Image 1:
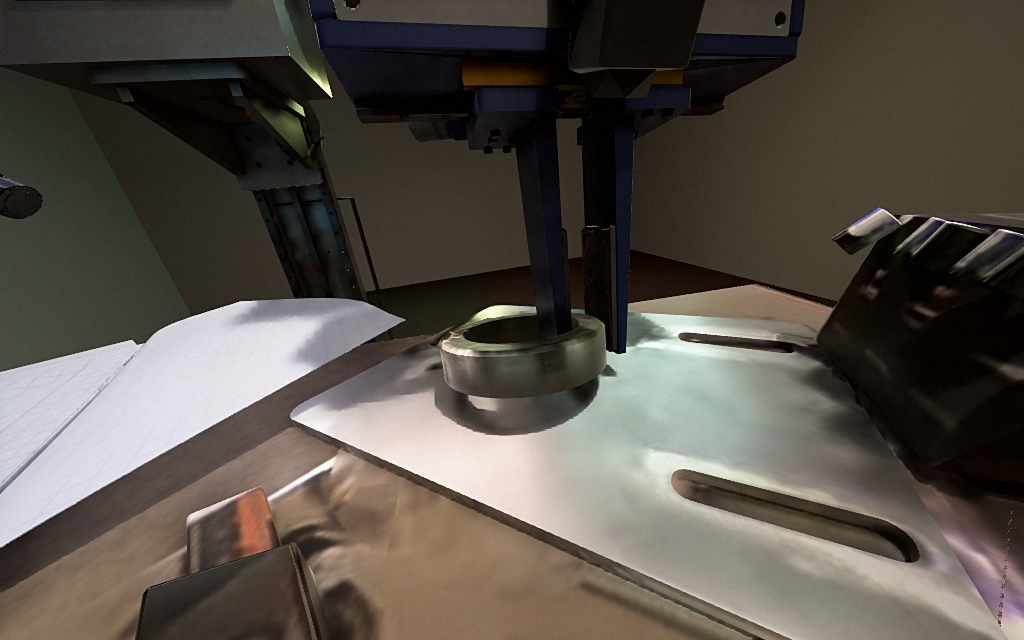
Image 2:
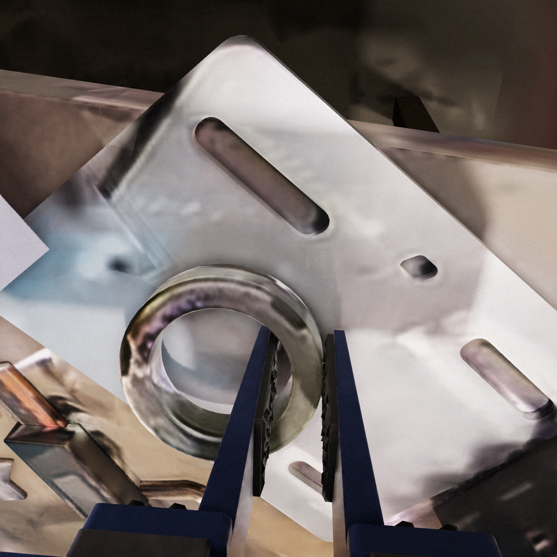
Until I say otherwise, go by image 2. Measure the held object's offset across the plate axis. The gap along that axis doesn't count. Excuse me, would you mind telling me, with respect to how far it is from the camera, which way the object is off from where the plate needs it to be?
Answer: Too far from the camera

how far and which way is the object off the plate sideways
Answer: 24.7 mm left

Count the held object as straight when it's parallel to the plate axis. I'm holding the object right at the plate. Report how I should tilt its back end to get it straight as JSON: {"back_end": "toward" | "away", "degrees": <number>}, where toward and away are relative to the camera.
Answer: {"back_end": "away", "degrees": 11.7}
